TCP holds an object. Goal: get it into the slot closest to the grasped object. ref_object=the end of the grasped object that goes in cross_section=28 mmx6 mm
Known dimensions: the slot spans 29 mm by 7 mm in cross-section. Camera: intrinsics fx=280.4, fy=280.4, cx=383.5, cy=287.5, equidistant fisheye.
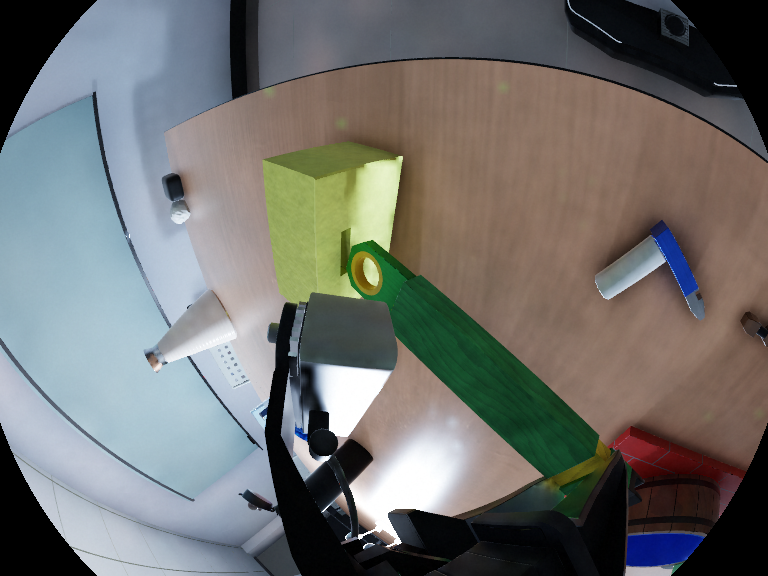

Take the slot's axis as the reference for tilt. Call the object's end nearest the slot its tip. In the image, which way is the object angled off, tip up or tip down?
Tip up

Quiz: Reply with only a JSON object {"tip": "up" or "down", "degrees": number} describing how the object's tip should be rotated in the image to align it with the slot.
{"tip": "down", "degrees": 10}

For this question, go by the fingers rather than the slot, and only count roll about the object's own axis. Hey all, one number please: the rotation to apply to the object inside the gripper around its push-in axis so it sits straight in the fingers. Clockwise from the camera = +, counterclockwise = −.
-7°

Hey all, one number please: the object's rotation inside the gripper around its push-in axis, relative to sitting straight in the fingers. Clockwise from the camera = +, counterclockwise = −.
7°

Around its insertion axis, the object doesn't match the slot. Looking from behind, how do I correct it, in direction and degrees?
Counter-clockwise by 8°

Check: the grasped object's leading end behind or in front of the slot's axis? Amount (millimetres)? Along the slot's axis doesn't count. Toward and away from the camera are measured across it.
in front, 3.0 mm

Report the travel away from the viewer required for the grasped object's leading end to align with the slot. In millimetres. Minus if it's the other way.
3.0

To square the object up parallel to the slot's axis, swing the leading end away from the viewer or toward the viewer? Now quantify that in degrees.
toward, 1°

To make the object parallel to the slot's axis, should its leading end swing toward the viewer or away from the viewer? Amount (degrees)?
toward, 1°

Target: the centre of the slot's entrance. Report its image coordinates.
[345, 252]

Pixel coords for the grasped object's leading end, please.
[352, 256]

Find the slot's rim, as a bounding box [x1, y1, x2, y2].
[340, 227, 350, 276]

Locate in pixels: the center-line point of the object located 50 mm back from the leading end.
[423, 320]

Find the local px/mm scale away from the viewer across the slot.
1.1

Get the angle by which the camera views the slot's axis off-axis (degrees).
55°

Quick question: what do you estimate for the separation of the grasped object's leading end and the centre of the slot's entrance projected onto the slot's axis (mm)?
7.2 mm

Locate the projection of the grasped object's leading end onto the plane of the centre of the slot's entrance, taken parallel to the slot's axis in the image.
[343, 250]
